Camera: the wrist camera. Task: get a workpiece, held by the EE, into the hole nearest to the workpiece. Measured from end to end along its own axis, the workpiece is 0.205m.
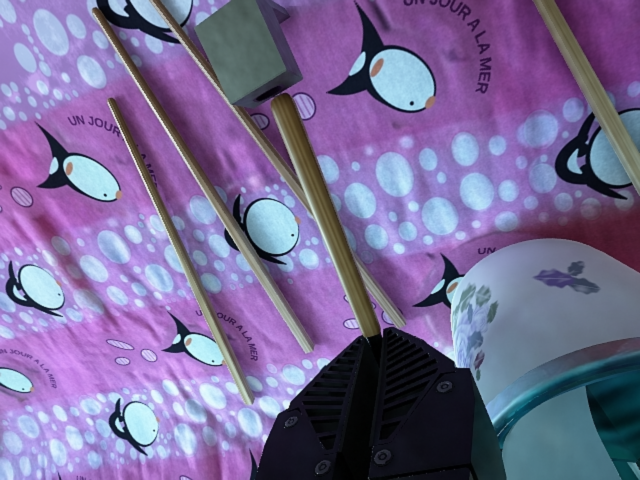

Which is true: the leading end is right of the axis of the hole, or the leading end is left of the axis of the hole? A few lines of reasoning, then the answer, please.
Leading end at (279, 96), hole at (269, 93)
Gap along the axis ≈ 1.7 mm
Pushed straight in, it lands at (277, 93)
Its miss has a component of 8.1 px right
Scale that way ≈ 2.42 px/mm
Offset = 8.1 / 2.42 = 3.3 mm
Answer: Right
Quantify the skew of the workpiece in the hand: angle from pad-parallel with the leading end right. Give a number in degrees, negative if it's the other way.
0
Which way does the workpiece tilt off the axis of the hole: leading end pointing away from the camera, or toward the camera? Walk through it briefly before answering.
If it were straight, the workpiece would be seen about 76° from end-on
It's seen about 68° from end-on
Its back end leans 76 - 68 = 8° toward the camera, so its leading end points away from the camera
Answer: Away
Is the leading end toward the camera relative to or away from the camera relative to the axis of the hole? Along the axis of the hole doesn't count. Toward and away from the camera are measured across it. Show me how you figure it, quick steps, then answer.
Leading end at (279, 96), hole at (269, 93)
Gap along the axis ≈ 1.7 mm
Pushed straight in, it lands at (277, 93)
Its miss has a component of 3.5 px away from the camera
Scale that way ≈ 0.69 px/mm
Offset = 3.5 / 0.69 = 5.1 mm
Answer: Away
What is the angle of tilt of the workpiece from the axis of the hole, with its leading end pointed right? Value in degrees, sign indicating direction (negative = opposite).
3
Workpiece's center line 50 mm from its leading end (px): (323, 207)
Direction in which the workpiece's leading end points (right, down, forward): [-0.37, -0.93, 0.00]
